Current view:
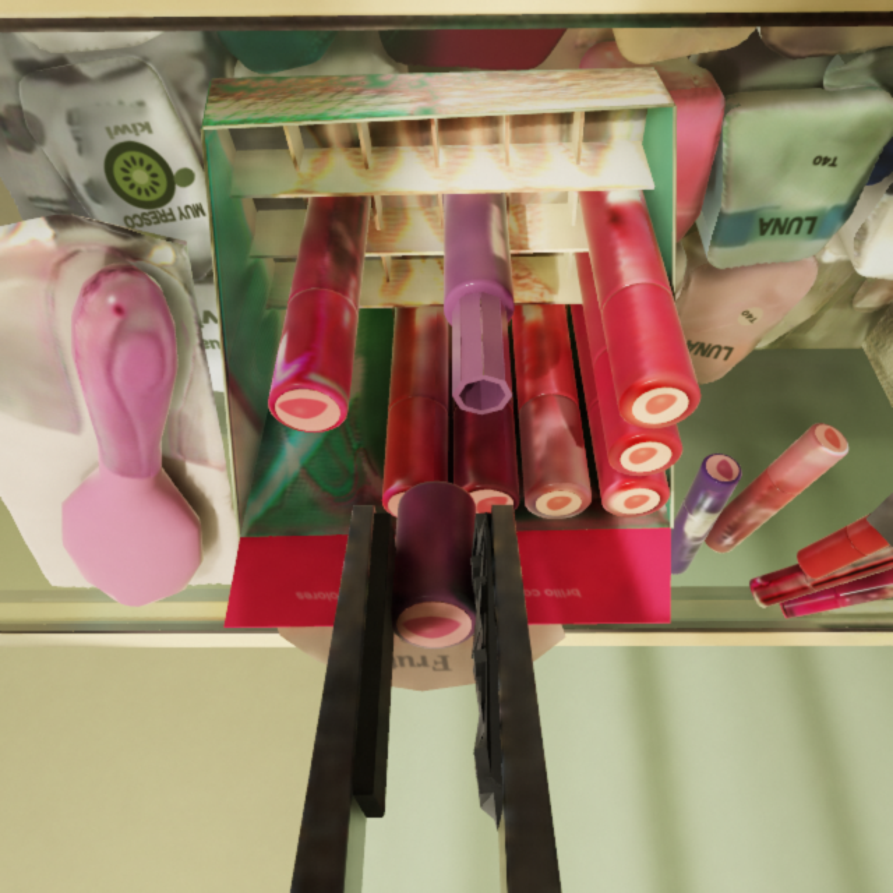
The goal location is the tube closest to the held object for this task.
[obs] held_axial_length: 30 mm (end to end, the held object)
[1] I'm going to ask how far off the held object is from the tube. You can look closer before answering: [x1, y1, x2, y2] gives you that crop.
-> [270, 300, 640, 670]
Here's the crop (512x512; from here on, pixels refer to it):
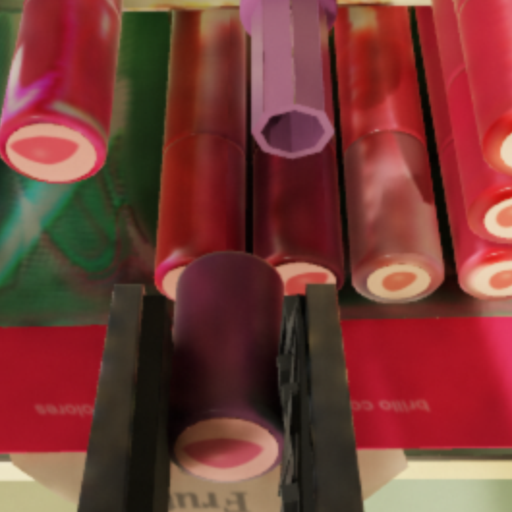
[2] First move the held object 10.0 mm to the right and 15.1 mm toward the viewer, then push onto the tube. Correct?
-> Not yet. Tilt the held object's tail end 12.7° away from the viewer, pivoting on its leading end. Then make that move, and slide it straight on.
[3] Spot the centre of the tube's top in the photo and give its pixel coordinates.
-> [292, 132]
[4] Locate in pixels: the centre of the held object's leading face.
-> [230, 288]
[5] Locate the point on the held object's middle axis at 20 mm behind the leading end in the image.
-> [227, 389]
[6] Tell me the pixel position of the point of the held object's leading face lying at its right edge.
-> [284, 288]
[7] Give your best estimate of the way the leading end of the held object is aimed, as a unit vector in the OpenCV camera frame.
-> [0.01, -0.64, 0.76]
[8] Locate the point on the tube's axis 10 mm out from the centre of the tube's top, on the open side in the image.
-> [294, 182]
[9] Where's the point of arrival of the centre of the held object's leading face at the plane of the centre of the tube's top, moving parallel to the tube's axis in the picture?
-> [231, 192]
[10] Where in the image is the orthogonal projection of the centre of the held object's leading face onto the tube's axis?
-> [296, 232]
